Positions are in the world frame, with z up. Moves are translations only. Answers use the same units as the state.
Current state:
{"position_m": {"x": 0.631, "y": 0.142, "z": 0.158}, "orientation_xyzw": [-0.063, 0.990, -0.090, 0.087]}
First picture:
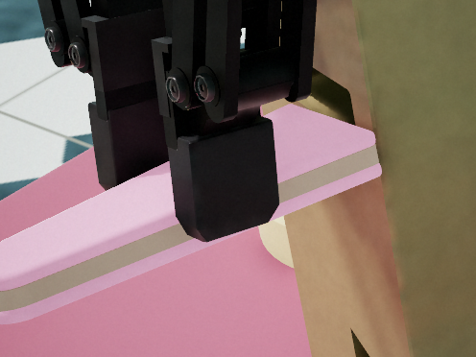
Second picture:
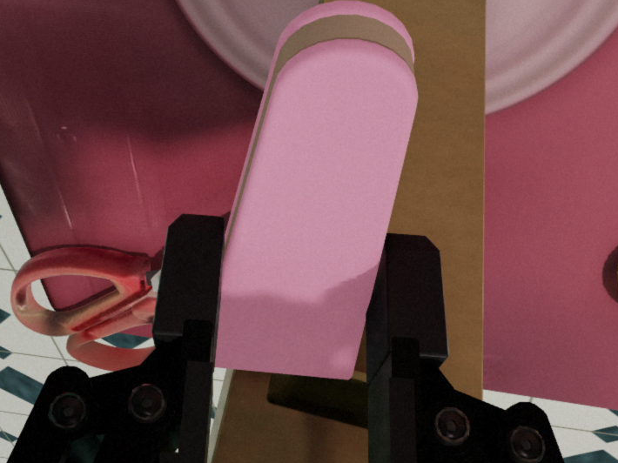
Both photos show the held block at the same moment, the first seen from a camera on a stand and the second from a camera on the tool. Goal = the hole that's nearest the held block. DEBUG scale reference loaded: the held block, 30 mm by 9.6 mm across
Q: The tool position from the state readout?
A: {"x": 0.631, "y": 0.142, "z": 0.158}
